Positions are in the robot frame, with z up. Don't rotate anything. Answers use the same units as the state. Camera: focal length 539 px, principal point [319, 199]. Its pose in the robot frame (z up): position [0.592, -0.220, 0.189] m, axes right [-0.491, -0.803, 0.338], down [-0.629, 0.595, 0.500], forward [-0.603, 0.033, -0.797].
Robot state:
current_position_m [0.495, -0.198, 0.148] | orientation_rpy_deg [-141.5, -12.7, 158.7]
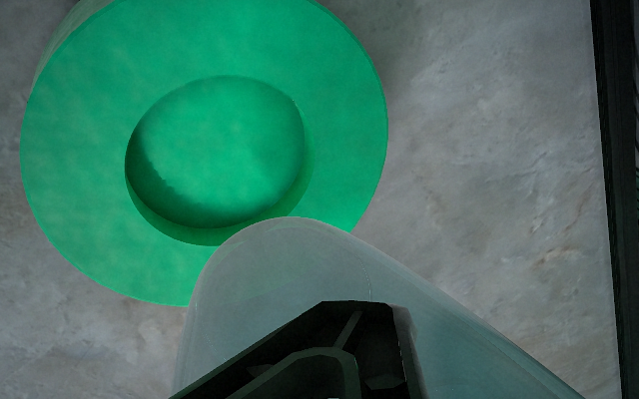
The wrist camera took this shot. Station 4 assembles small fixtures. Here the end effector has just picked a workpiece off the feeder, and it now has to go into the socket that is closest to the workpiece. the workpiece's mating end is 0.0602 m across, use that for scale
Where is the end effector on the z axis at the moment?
0.148

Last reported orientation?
[-141.5, -12.7, 158.7]

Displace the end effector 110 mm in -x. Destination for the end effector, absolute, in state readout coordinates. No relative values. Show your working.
Now at [0.495, -0.198, 0.148]
Move by [-0.110, 0.000, 0.000]
x: 0.495 - 0.110 = 0.385
y: -0.198 + 0.000 = -0.198
z: 0.148 + 0.000 = 0.148
=> [0.385, -0.198, 0.148]
